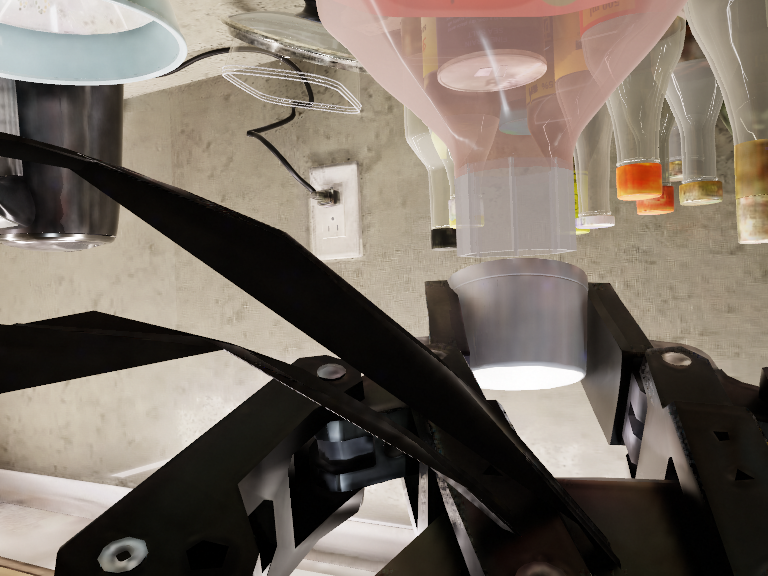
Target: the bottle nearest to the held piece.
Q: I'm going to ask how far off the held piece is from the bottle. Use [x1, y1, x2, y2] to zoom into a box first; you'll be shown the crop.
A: [420, 210, 620, 410]
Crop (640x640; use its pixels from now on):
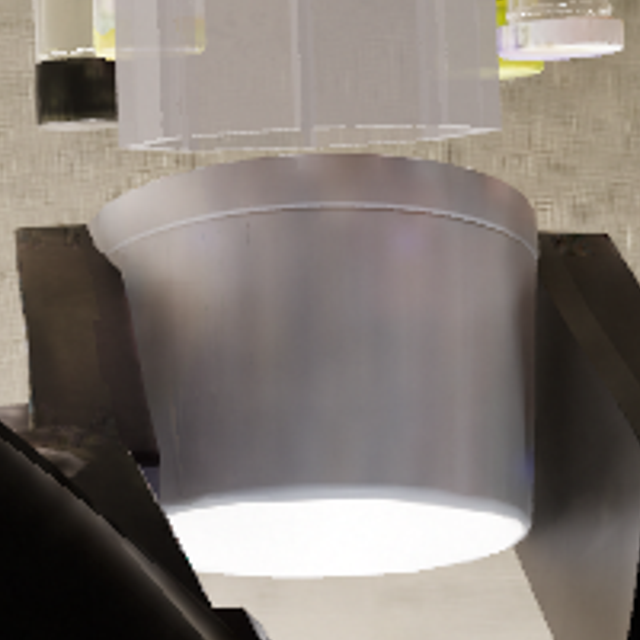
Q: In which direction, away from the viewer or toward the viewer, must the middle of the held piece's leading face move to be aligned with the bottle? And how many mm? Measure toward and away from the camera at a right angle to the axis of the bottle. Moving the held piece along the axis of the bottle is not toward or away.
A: Hard to tell from this view: somewhere between 14 mm toward and 4 mm away. I'd look again from closer, or from another side.
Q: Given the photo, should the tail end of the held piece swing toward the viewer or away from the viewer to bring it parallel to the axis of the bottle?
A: away
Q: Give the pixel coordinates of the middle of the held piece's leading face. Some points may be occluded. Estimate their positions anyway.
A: (306, 230)
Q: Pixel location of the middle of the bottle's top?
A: (305, 138)
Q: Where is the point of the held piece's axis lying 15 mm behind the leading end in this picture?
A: (315, 426)
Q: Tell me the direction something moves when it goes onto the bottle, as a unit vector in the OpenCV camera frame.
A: [-0.04, -1.00, 0.01]
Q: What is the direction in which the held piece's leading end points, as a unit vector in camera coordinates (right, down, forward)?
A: [0.02, -0.95, 0.32]
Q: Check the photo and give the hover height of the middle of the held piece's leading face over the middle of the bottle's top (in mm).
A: 7
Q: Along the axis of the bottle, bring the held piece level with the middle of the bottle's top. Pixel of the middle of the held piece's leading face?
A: (303, 140)
